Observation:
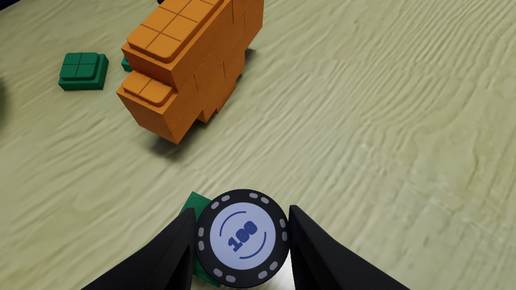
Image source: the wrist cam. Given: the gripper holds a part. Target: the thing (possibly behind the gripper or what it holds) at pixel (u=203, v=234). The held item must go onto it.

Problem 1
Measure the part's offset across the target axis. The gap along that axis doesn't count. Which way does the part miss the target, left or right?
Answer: right
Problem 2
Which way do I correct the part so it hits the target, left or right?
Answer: left
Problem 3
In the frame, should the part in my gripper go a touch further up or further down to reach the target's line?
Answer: up
